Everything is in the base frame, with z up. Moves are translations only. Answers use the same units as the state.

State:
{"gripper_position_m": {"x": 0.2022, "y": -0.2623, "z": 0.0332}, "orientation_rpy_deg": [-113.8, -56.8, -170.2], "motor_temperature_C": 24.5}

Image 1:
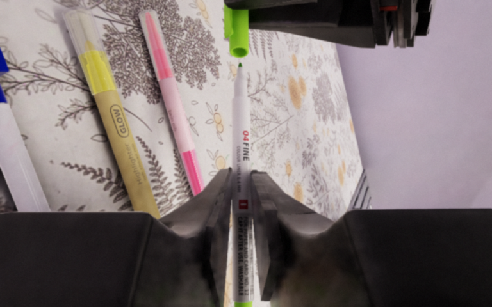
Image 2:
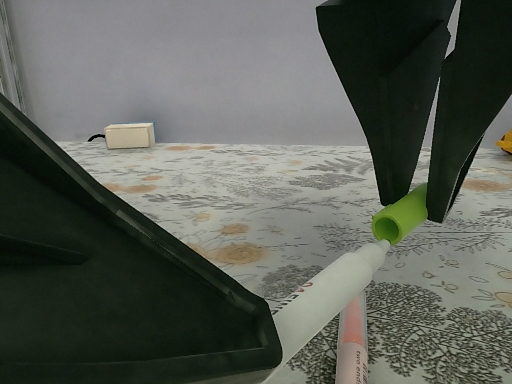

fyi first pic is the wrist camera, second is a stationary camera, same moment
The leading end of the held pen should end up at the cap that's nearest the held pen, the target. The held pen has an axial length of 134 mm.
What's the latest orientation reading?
[-113.8, -56.8, -170.2]
